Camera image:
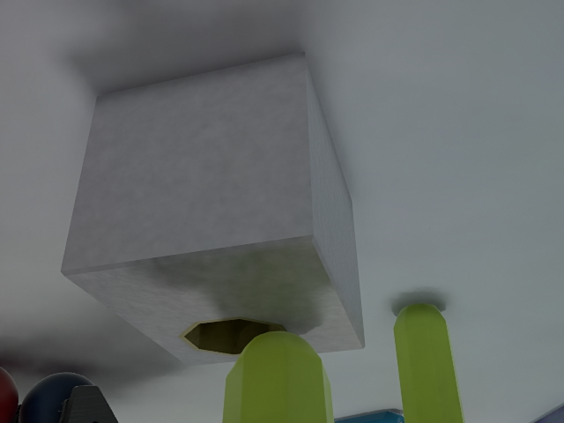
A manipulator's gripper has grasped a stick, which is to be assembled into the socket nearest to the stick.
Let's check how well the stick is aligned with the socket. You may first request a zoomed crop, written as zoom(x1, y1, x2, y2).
zoom(140, 103, 460, 423)
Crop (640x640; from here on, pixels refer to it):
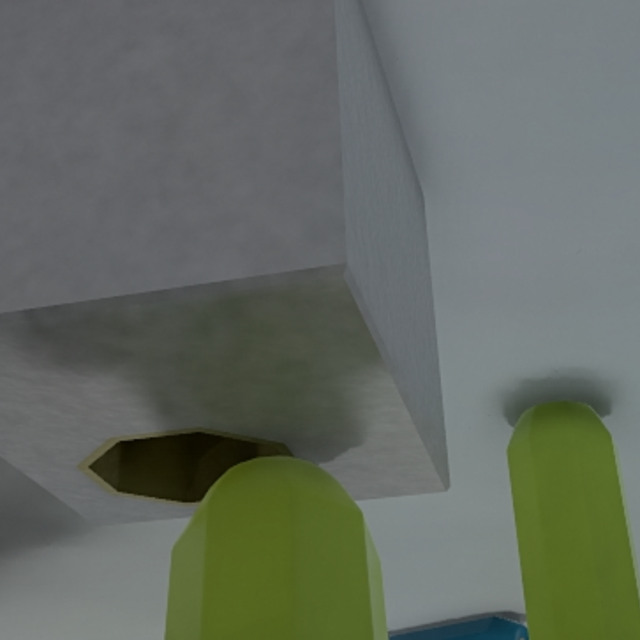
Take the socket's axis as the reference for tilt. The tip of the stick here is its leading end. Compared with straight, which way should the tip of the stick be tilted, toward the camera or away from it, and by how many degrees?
Toward the camera, 22°
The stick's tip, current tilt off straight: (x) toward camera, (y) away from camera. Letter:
y
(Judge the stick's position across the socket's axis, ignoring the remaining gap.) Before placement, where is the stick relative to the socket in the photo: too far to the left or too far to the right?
It's too far to the right.
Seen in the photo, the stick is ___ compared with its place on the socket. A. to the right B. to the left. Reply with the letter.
A
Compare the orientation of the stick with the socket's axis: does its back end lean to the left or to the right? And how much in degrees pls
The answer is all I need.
Left, 1 degree
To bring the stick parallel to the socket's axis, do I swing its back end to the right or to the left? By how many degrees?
Right, 1 degree
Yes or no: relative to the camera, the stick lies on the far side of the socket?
No
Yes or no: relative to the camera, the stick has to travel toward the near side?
No
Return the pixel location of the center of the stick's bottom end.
(276, 498)
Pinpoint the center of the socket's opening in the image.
(192, 470)
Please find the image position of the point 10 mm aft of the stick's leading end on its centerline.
(277, 582)
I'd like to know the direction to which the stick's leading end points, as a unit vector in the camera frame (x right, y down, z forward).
[-0.01, -0.59, 0.81]
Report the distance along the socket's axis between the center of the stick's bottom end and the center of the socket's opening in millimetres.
4 mm
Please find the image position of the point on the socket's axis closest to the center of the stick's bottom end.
(191, 510)
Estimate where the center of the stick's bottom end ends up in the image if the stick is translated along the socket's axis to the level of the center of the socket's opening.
(275, 457)
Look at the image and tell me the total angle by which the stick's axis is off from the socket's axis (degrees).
22 degrees
